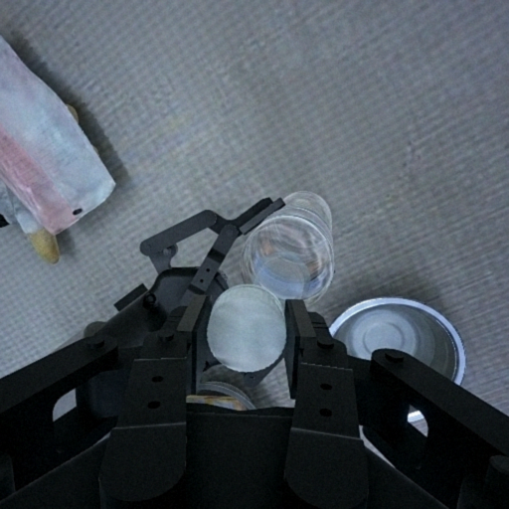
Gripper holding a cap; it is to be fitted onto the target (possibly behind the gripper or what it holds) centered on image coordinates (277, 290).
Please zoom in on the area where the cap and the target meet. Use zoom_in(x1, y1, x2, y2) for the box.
zoom_in(160, 240, 320, 400)
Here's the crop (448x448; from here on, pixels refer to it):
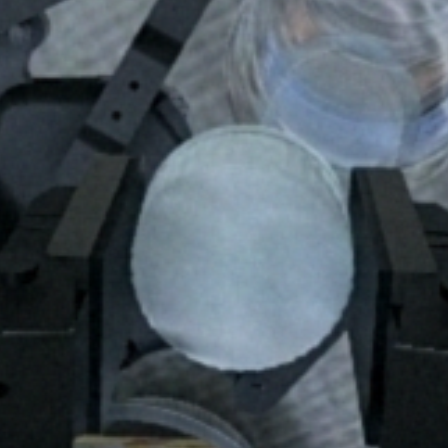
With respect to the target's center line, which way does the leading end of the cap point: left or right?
Left
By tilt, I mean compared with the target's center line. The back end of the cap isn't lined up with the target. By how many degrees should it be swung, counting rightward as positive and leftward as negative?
-7°
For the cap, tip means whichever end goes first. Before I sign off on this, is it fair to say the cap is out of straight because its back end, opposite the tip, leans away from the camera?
No
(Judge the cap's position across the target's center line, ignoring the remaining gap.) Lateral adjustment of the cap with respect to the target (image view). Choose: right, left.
Right
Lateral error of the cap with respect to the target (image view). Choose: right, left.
Left
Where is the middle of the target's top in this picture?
[327, 142]
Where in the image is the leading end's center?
[245, 224]
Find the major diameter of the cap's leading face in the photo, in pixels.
207
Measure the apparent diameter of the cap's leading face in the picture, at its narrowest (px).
197
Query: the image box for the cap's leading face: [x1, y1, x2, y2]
[142, 124, 348, 321]
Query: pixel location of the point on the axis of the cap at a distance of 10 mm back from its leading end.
[242, 252]
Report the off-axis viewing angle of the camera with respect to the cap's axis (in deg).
22
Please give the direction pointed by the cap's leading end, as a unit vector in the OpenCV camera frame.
[0.02, -0.21, 0.98]
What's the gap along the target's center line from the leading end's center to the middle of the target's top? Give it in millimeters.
37 mm
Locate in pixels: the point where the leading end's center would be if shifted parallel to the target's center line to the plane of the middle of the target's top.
[285, 137]
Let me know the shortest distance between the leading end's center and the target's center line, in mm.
8
